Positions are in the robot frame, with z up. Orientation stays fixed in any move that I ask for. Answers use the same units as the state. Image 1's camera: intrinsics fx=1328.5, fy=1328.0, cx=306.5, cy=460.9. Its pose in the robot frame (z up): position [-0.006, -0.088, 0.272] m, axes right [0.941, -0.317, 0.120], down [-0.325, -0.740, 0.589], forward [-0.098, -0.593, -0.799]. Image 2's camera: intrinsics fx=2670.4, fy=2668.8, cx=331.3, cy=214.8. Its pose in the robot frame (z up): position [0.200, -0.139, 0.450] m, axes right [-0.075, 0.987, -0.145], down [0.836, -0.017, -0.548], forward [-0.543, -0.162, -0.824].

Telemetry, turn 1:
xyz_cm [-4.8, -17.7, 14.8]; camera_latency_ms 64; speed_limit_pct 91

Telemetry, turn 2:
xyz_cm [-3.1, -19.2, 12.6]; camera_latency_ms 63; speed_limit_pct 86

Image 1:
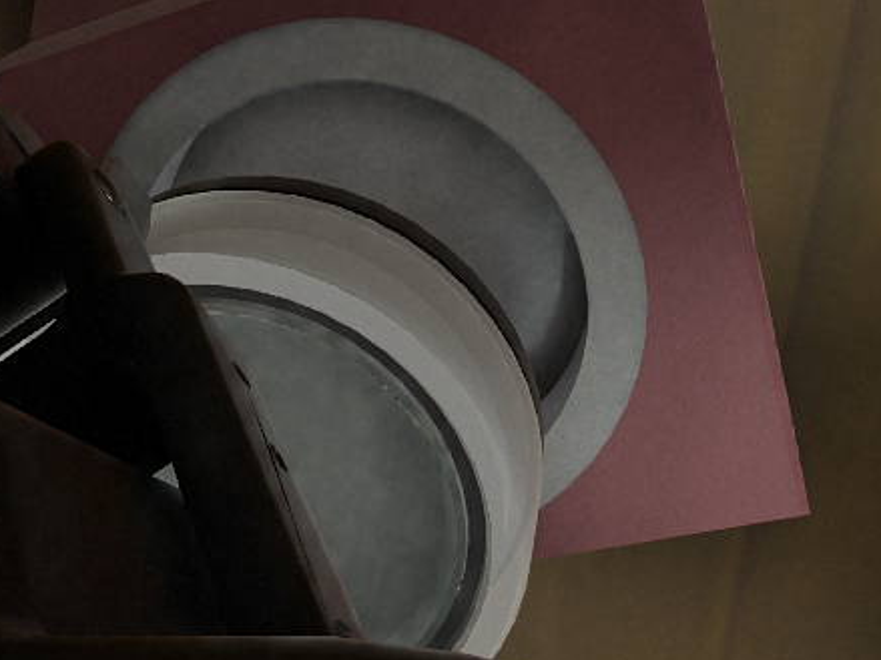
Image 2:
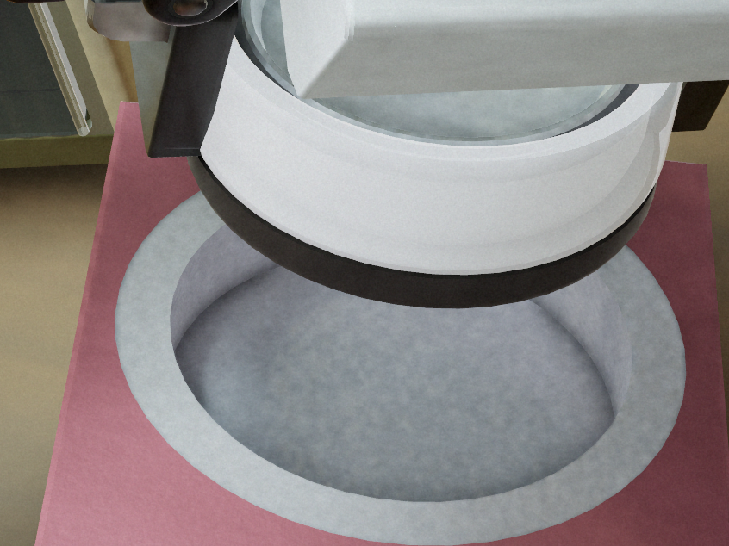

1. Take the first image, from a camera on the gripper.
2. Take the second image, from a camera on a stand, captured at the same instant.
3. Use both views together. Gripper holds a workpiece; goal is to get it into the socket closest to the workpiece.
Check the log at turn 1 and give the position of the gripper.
[-4.8, -17.7, 14.8]

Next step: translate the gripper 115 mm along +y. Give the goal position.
[-3.1, -7.7, 12.6]
